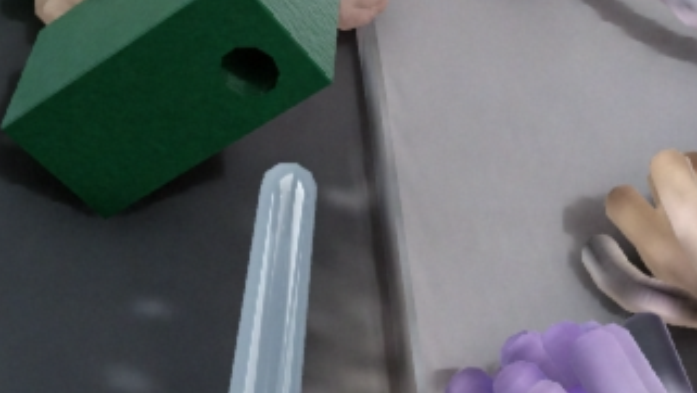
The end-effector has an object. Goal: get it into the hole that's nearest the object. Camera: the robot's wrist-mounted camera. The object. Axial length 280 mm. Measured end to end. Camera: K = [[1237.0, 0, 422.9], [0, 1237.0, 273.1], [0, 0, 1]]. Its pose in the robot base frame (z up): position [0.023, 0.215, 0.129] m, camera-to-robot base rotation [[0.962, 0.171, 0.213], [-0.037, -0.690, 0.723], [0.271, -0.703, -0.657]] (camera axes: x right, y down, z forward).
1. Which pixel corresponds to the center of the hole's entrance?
[249, 71]
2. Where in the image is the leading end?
[289, 177]
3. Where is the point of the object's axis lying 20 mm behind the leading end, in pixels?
[279, 266]
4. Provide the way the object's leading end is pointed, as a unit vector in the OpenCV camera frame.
[-0.03, -0.56, 0.83]
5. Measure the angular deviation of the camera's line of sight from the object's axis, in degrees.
30
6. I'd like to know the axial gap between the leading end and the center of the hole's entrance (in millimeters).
19.4
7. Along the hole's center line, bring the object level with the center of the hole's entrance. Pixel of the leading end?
[300, 88]
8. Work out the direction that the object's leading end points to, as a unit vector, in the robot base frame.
[0.05, 0.99, -0.16]
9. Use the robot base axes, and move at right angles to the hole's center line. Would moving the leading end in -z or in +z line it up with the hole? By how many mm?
0.8 mm +z
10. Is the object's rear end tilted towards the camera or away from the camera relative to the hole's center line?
towards
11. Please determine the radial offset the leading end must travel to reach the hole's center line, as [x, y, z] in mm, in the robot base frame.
[-7.2, 0.3, 0.8]
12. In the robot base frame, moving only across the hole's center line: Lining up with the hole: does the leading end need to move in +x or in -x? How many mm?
7.2 mm -x
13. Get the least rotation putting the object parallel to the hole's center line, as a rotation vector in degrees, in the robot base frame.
[9, 0, 1]
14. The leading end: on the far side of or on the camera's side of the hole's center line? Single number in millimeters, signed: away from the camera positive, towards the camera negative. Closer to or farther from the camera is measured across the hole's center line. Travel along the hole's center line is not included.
+1.4
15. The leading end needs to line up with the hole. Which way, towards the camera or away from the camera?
towards
